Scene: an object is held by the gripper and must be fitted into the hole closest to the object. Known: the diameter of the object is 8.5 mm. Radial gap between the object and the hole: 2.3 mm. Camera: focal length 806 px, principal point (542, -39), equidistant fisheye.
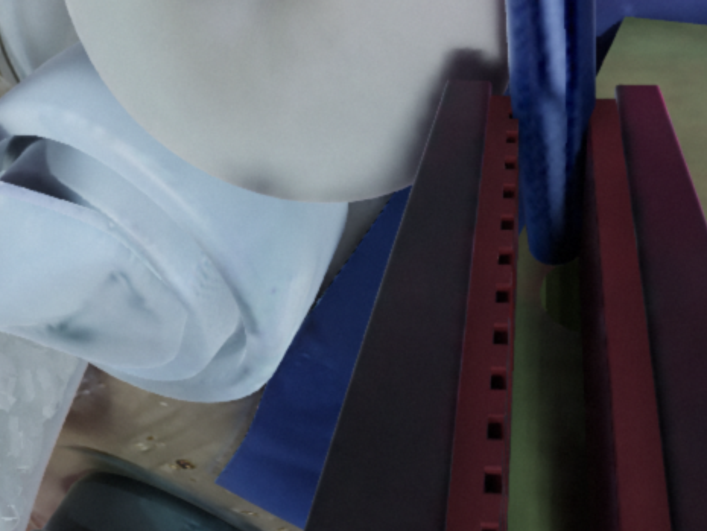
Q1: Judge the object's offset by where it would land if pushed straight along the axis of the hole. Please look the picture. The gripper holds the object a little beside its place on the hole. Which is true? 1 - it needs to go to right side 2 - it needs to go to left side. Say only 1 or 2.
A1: 1

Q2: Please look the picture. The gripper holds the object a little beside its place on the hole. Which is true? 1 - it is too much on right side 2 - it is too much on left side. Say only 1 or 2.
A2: 2

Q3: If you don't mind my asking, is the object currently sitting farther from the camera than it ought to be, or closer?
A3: farther

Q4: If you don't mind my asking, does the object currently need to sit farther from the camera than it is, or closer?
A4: closer

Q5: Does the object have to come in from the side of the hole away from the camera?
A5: Yes

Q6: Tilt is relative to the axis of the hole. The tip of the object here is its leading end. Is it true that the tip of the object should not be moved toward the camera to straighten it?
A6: Yes
